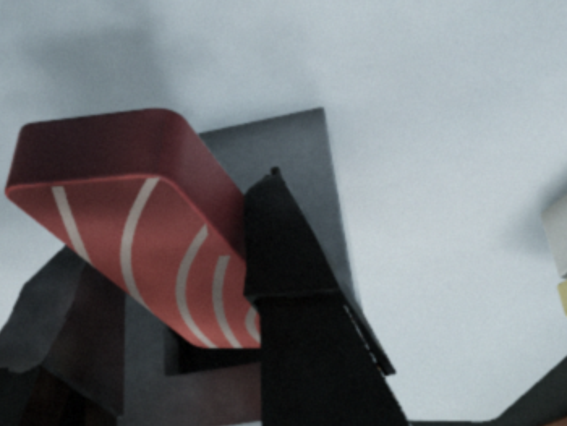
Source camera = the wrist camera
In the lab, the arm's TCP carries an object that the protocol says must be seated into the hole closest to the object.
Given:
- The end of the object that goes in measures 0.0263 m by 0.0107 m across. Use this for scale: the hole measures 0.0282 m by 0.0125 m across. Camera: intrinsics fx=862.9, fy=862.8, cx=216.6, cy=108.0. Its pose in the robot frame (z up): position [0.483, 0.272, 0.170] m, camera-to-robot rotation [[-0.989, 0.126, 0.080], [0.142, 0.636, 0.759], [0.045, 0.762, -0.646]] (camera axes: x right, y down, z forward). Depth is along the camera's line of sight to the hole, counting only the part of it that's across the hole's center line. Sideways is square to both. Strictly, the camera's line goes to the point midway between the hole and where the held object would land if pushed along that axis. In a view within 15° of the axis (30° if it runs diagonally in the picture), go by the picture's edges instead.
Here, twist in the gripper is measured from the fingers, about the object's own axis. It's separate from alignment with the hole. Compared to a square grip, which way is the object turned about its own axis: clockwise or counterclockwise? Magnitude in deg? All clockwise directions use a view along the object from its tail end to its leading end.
clockwise, 10 degrees
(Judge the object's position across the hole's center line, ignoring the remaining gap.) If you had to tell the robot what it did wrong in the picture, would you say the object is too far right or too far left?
I'd say it's too far right.
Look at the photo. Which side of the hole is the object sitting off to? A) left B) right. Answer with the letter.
B
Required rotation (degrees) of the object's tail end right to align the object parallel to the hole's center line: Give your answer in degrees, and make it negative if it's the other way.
7
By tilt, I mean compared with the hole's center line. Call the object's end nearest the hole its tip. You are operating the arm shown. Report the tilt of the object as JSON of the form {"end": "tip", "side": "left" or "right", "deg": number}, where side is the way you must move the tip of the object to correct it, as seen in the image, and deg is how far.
{"end": "tip", "side": "left", "deg": 7}
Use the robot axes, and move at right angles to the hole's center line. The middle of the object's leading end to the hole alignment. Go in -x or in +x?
+x
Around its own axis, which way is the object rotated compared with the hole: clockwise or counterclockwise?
clockwise
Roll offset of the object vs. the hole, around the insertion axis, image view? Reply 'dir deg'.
cw 11
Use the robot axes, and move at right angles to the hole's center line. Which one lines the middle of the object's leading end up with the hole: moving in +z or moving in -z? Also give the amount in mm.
0 mm
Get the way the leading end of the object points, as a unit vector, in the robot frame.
[-0.23, 0.97, -0.10]
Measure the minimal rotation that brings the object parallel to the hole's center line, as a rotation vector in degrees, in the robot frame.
[6, 1, -6]
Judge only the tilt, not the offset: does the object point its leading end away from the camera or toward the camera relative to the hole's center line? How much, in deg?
away, 3 degrees
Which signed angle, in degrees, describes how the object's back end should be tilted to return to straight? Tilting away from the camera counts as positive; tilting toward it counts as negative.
+3°
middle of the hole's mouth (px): (228, 338)
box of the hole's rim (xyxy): [163, 299, 296, 377]
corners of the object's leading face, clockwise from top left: (205, 299), (319, 295), (317, 348), (199, 349)
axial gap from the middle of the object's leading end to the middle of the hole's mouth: 5 mm
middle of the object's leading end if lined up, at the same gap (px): (222, 329)
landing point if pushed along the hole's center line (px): (264, 332)
